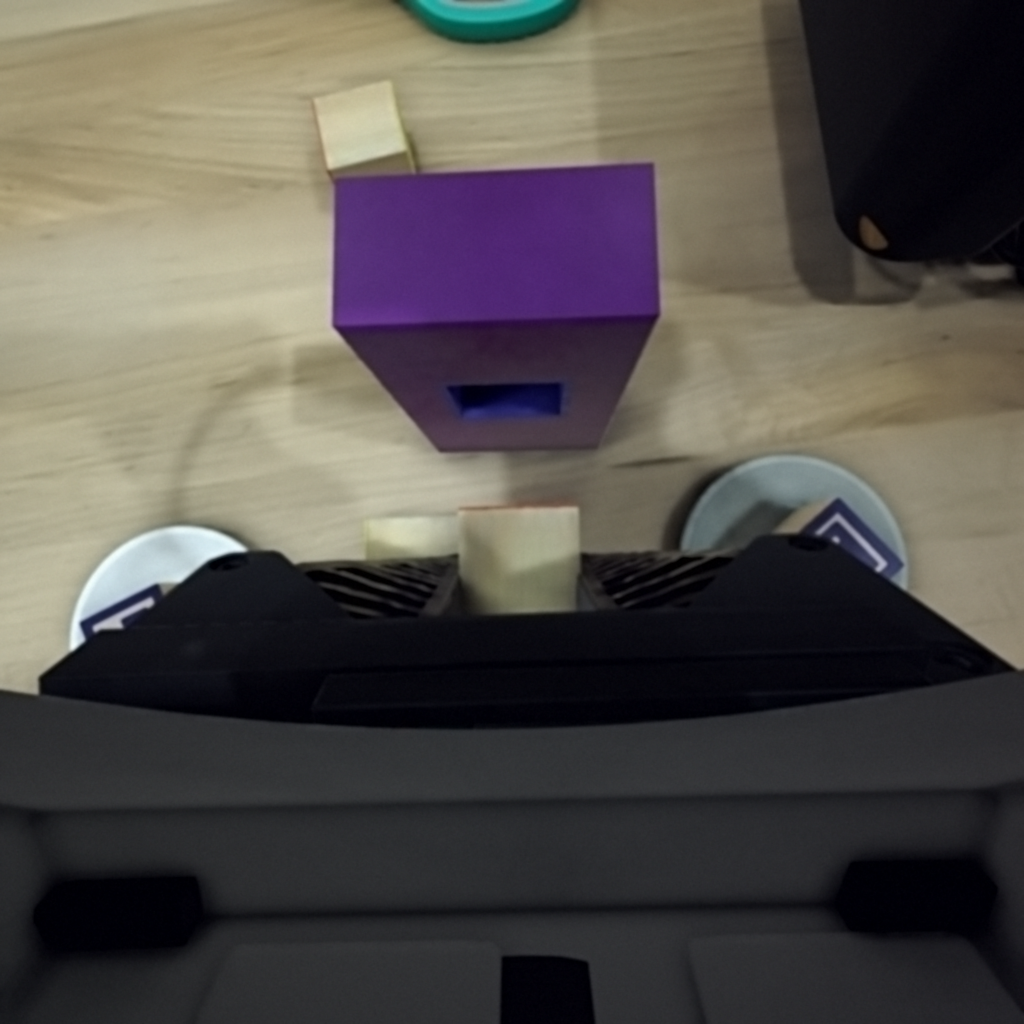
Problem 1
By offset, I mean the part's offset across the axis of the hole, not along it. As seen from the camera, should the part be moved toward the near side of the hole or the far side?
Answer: far
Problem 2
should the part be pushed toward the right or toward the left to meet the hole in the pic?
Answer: toward the left
